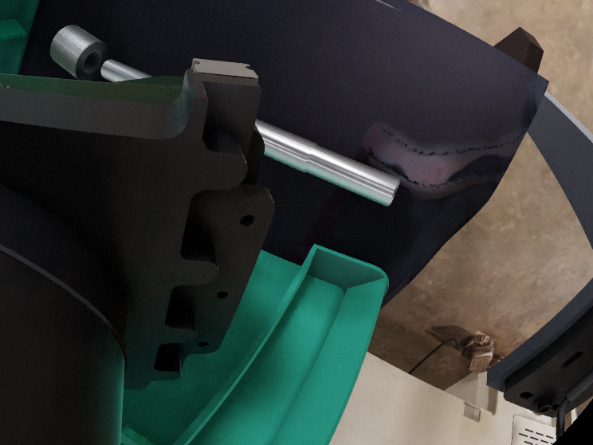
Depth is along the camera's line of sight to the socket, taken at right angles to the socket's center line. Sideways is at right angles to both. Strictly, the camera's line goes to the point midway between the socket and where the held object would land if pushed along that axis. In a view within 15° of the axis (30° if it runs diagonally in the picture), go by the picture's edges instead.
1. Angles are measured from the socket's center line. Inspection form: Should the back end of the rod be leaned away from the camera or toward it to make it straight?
The back end should be leaned 12° away from the camera.
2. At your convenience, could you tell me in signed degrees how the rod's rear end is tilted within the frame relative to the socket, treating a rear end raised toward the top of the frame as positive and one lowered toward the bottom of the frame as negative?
+7°
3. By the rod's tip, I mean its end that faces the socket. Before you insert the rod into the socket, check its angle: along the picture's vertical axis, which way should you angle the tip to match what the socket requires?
Up
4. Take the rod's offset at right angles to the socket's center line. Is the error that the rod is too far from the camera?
Yes
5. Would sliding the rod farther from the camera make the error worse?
Yes
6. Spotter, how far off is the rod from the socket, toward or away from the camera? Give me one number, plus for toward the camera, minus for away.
-4.0 mm
